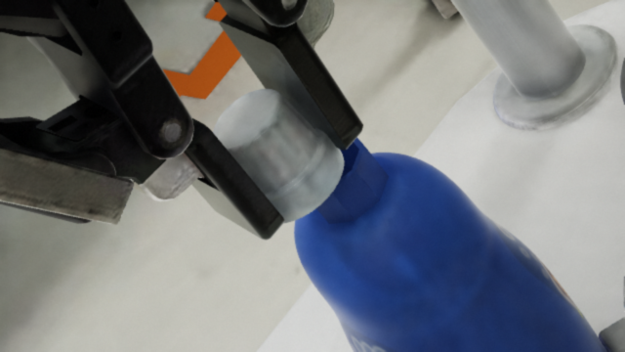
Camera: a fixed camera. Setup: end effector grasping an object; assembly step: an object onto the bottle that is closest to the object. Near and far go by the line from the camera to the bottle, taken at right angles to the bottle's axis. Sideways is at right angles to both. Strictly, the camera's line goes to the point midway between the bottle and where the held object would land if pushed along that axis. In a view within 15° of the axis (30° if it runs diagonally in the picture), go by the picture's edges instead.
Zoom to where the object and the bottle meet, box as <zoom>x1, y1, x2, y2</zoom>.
<zoom>210, 30, 450, 270</zoom>
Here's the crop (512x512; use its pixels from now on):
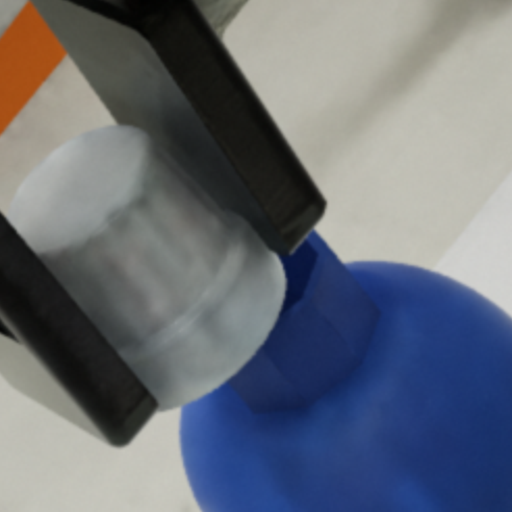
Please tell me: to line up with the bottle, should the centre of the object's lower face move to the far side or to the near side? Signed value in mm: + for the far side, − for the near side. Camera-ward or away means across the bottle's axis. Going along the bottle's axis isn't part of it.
6.1
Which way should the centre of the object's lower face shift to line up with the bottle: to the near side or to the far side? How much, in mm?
6.1 mm to the far side
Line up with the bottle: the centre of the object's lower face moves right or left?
right
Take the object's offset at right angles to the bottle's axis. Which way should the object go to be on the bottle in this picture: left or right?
right
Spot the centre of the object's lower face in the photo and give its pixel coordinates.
(191, 329)
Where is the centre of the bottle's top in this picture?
(254, 284)
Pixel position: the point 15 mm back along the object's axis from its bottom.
(118, 240)
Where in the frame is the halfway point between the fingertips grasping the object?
(173, 303)
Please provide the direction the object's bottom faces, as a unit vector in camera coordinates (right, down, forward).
[0.52, 0.64, 0.57]
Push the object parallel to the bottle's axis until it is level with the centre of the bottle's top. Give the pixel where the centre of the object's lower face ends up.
(215, 358)
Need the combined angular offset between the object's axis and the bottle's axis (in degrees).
0
